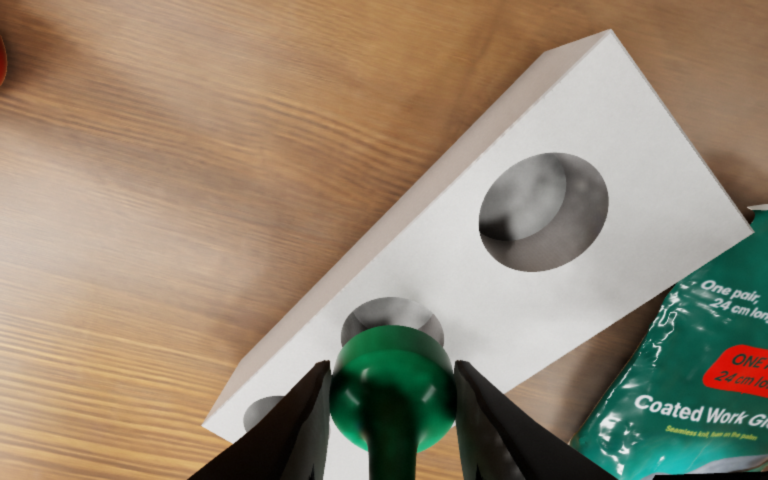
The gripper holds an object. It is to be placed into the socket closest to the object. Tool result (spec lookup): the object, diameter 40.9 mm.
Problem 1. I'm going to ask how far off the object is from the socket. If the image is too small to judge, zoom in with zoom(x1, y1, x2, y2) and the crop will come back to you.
zoom(200, 140, 540, 480)
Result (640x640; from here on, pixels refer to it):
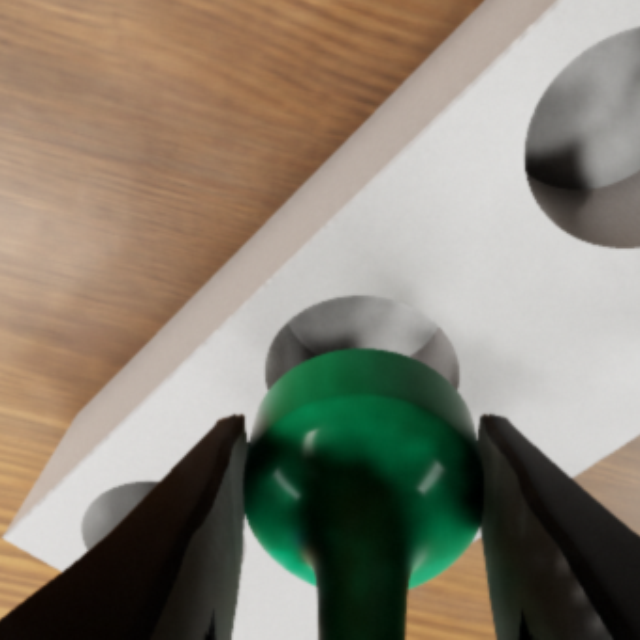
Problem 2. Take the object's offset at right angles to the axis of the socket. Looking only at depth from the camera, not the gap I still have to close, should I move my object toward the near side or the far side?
Toward the far side.
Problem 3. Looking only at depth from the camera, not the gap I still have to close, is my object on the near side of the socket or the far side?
It's on the near side.
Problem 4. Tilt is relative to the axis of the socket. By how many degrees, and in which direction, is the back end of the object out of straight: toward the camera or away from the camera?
5°, toward the camera
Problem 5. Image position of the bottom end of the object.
[363, 444]
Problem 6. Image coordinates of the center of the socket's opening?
[361, 378]
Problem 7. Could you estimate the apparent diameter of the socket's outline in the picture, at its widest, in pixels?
195 px
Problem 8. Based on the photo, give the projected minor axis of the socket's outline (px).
154 px
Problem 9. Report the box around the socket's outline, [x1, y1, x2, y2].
[265, 295, 459, 450]
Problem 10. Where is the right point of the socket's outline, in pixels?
[459, 380]
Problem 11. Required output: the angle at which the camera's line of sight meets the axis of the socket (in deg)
41°
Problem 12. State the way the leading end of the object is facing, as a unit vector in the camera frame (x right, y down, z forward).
[0.03, -0.31, 0.95]
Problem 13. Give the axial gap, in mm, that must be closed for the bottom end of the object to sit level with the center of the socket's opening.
19.8 mm
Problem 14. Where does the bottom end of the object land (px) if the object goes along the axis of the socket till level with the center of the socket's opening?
[364, 371]
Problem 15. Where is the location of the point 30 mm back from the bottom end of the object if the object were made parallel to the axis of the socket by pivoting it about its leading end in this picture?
[361, 616]
